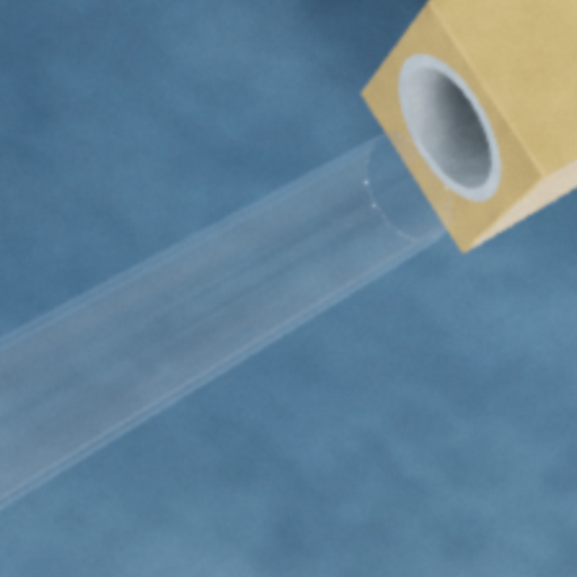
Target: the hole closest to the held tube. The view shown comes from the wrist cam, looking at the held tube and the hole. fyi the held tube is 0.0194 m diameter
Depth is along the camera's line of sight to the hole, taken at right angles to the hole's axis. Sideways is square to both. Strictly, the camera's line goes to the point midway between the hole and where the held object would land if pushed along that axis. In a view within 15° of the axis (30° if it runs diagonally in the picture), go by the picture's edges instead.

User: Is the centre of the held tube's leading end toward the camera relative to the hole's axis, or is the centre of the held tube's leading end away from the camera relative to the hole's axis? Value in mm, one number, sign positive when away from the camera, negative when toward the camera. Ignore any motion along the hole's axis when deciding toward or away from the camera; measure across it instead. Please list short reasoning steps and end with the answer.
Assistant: Leading end at (408,187), hole at (448,127)
Gap along the axis ≈ 4.7 mm
Pushed straight in, it lands at (430,175)
Its miss has a component of 37.8 px away from the camera
Scale that way ≈ 2.88 px/mm
Offset = 37.8 / 2.88 = 13.1 mm
So: 13.1
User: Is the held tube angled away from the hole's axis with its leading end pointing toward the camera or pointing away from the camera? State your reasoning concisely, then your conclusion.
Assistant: If it were straight, the held tube would be seen about 64° from end-on
It's seen about 50° from end-on
Its rear end leans 64 - 50 = 14° toward the camera, so its leading end points away from the camera
So: Away
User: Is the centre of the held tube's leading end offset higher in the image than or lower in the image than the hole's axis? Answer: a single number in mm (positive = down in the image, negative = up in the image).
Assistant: 5.3
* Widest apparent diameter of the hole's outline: 133 px
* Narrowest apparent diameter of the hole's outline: 63 px
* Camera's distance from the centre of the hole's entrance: 26.8 cm
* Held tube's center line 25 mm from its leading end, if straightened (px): (282,257)
